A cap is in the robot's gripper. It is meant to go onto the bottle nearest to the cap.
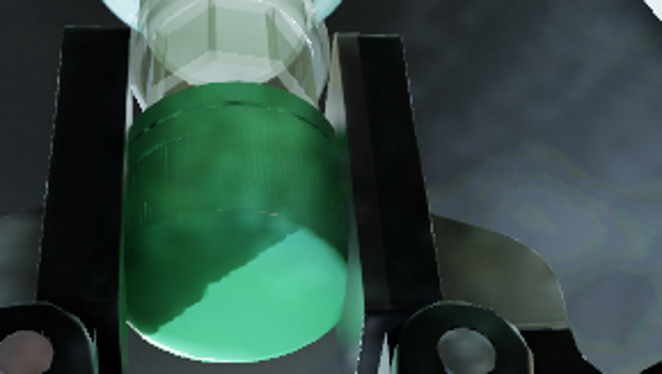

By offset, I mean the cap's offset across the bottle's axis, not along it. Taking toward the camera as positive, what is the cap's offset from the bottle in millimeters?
-0.6 mm
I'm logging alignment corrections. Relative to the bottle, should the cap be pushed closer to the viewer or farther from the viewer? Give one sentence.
It should be pushed closer to the viewer.
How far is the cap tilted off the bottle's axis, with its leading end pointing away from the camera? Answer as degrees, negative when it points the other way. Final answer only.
-14.5
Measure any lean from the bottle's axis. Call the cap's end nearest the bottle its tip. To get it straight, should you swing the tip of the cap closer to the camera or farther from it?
farther
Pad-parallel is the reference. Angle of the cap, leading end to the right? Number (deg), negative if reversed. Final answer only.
0.0
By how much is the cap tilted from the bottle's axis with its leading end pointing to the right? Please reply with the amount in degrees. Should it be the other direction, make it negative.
-0.2
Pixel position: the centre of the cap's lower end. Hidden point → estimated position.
(230, 162)
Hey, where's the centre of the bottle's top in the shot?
(230, 129)
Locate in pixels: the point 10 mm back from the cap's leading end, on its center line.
(232, 231)
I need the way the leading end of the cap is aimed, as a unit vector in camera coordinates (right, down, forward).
[-0.03, -0.68, 0.73]
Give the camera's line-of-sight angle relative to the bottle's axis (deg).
30.1
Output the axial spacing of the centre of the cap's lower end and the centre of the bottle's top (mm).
6.4
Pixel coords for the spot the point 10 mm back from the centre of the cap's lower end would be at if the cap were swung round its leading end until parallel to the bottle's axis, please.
(231, 212)
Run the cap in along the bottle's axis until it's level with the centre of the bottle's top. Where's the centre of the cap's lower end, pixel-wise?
(229, 133)
